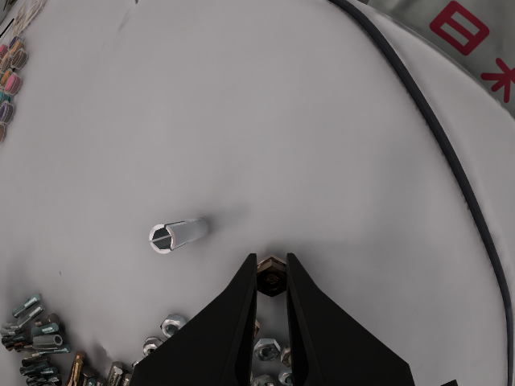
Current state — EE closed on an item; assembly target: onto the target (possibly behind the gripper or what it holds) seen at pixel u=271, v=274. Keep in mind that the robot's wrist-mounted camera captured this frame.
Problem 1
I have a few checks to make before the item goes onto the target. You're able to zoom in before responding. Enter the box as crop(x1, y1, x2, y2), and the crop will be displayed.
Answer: crop(220, 220, 320, 320)
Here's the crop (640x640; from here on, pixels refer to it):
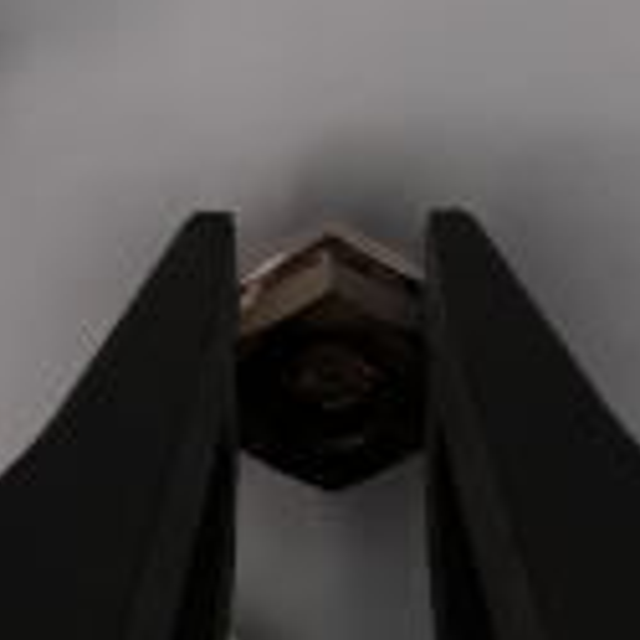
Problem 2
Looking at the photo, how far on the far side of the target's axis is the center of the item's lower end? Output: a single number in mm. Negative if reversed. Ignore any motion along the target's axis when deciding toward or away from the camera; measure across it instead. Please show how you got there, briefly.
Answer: Leading end at [331, 358], target at [331, 348]
Gap along the axis ≈ 1.3 mm
Pushed straight on, it lands at [330, 353]
Its miss has a component of 5.2 px further from the camera
Scale that way ≈ 12.01 px/mm
Offset = 5.2 / 12.01 = 0.4 mm
Final answer: 0.4
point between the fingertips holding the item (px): [330, 271]
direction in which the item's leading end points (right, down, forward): [0.05, -0.08, 1.00]
